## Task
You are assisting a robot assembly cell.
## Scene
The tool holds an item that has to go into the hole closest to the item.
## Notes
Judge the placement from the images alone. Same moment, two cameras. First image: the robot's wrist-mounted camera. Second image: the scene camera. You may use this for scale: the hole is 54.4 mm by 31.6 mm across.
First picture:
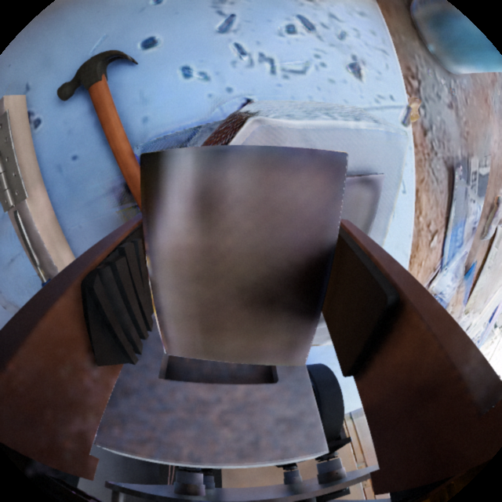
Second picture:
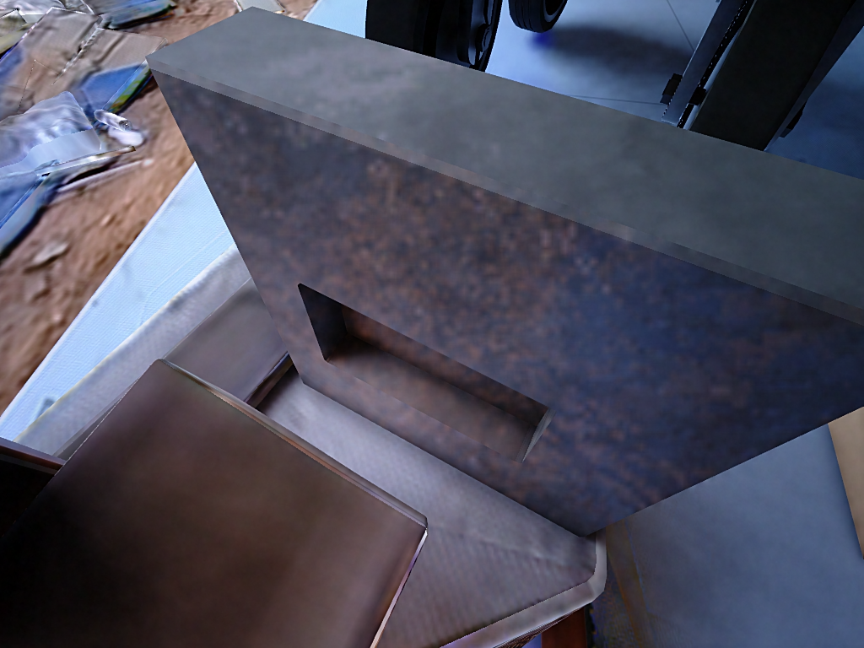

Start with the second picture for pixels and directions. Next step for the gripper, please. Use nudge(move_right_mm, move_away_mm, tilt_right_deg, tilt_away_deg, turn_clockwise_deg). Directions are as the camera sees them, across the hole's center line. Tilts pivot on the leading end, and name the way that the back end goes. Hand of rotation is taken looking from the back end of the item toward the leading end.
nudge(10.3, 4.6, -3, -11, -5)
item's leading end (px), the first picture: [237, 341]
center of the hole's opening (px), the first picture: [217, 356]
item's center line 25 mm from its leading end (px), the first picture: [238, 285]
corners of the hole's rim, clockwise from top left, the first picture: [168, 329], [269, 330], [279, 382], [157, 381]
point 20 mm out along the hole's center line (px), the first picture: [215, 331]
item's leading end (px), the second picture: [308, 441]
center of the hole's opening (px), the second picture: [416, 379]
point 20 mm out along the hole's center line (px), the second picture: [362, 462]
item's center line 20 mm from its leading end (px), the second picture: [234, 556]
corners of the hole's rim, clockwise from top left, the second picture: [295, 281], [560, 408], [520, 464], [324, 360]
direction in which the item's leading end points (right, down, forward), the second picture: [0.47, -0.81, 0.34]
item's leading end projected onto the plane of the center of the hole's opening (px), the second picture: [379, 343]
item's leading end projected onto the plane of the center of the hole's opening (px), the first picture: [236, 369]
